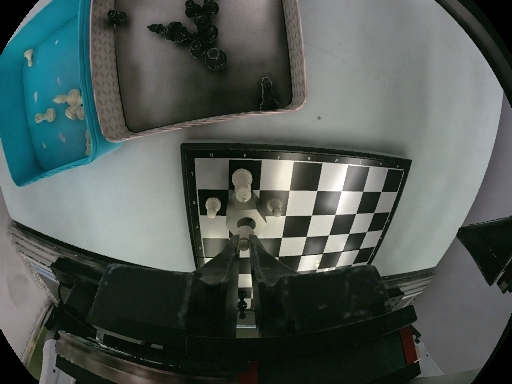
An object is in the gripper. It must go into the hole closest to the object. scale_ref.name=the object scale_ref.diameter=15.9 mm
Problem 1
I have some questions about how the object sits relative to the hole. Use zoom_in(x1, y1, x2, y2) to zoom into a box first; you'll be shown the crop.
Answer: zoom_in(200, 180, 300, 280)
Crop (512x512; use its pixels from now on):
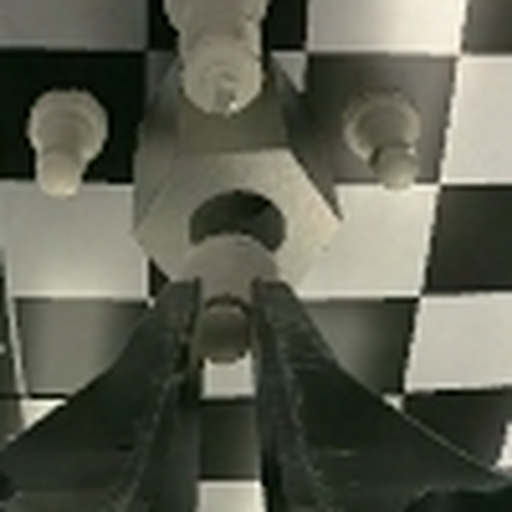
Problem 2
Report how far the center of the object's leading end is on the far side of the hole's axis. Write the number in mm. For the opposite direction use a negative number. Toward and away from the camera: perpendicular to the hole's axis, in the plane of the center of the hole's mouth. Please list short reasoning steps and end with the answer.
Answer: Leading end at [230, 280], hole at [237, 230]
Gap along the axis ≈ 18.1 mm
Pushed straight in, it lands at [225, 214]
Its miss has a component of 16.7 px to the near side
Scale that way ≈ 4.73 px/mm
Offset = 16.7 / 4.73 = 3.5 mm
Answer: -3.5
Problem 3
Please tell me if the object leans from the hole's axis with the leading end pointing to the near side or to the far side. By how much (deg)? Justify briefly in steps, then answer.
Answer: If it were straight, the object would be seen about 38° from end-on
It's seen about 22° from end-on
Its tail end leans 38 - 22 = 16° to the near side, so its leading end points to the far side
Answer: 16° to the far side
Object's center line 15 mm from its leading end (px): [225, 319]
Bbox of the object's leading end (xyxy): [180, 232, 281, 326]
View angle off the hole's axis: 36°
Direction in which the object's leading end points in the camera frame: [0.00, -0.17, 0.98]
